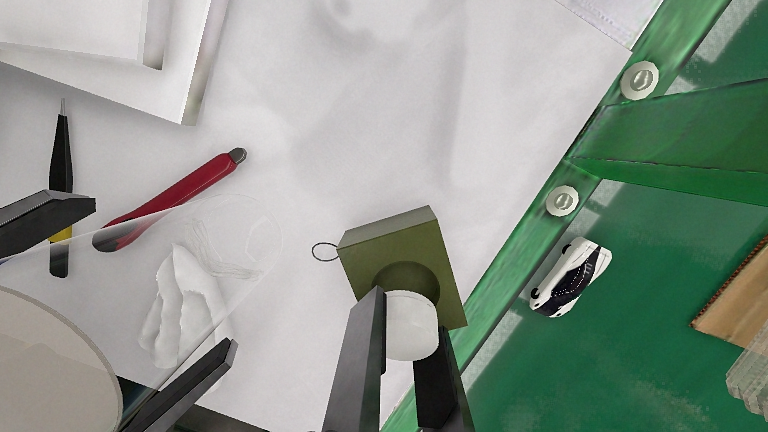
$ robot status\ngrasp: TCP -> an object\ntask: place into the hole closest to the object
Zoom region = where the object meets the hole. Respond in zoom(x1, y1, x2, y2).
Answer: zoom(330, 220, 480, 370)
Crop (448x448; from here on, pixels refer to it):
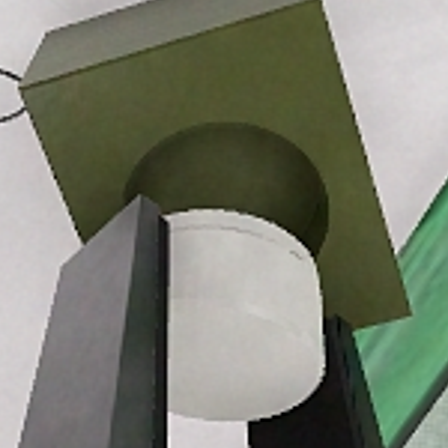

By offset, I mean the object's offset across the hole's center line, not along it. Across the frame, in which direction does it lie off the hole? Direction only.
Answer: left

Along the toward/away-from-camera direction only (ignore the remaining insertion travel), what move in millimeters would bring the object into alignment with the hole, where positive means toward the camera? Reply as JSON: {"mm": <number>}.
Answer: {"mm": 6.0}

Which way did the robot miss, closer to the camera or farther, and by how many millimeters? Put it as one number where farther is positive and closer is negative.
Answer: +6.0 mm

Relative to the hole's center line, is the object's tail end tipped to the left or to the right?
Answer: Left

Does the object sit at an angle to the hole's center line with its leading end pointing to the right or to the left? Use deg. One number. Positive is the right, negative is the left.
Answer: 6

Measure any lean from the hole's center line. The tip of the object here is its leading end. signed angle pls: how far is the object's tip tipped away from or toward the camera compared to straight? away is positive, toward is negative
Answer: -18°

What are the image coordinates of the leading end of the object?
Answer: (216, 275)

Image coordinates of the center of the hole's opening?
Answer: (224, 216)

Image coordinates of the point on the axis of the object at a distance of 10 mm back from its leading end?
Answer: (214, 322)

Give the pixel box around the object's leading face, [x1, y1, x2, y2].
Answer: [118, 208, 318, 332]

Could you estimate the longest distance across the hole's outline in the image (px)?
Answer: 209

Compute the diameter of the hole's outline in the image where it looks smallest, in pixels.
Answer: 183

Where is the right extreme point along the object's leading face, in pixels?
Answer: (318, 278)

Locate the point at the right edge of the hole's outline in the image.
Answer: (329, 209)

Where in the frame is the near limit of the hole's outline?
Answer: (217, 121)

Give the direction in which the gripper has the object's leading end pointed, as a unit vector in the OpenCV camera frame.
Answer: [0.10, -0.57, 0.82]

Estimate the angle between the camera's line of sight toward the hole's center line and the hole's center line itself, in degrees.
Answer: 33

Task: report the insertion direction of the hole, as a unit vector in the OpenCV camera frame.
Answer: [0.03, -0.27, 0.96]

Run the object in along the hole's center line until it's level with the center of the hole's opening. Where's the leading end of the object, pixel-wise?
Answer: (214, 243)
